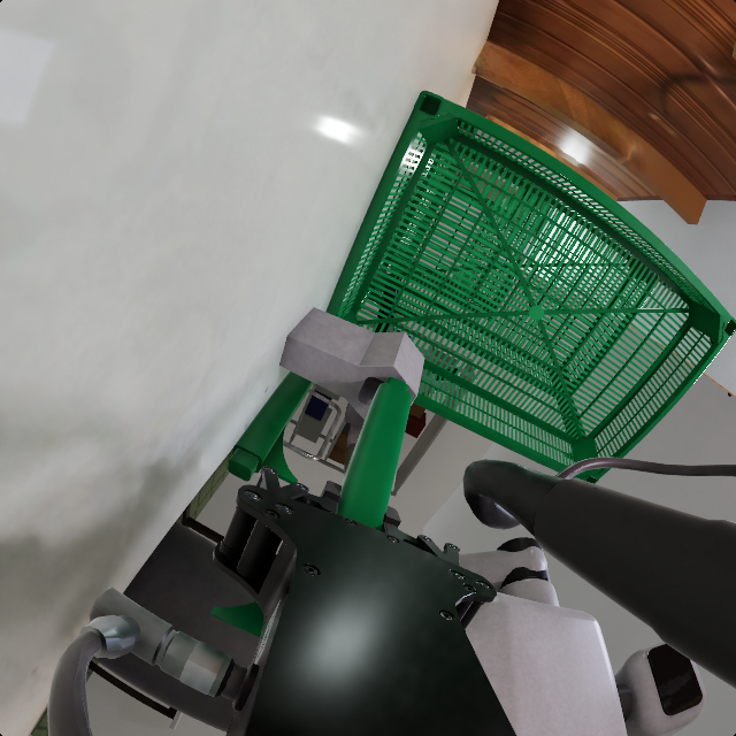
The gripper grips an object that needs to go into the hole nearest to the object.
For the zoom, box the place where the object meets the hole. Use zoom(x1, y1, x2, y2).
zoom(310, 290, 490, 470)
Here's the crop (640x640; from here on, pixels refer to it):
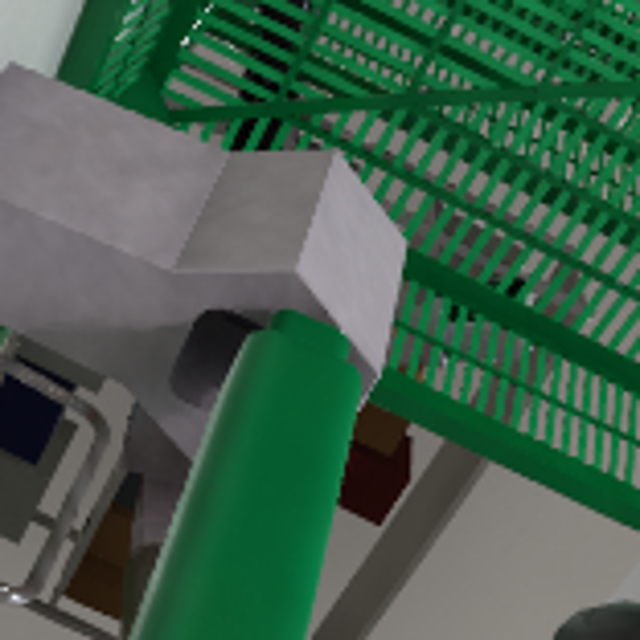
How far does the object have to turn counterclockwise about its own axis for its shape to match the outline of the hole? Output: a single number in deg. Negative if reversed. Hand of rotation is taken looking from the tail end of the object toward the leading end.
-1
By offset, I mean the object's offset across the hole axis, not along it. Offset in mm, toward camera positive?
12.4 mm
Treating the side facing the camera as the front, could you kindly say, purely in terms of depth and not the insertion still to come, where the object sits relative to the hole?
In front of it
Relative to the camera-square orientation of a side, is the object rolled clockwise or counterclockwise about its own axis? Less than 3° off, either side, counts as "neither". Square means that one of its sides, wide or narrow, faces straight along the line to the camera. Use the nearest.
clockwise
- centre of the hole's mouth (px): (241, 373)
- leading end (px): (301, 348)
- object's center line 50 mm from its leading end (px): (250, 522)
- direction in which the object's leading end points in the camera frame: [0.22, -0.52, 0.82]
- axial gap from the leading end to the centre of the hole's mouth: 0.23 cm
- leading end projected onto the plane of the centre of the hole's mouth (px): (303, 341)
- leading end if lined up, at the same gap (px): (238, 380)
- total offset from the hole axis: 1.57 cm
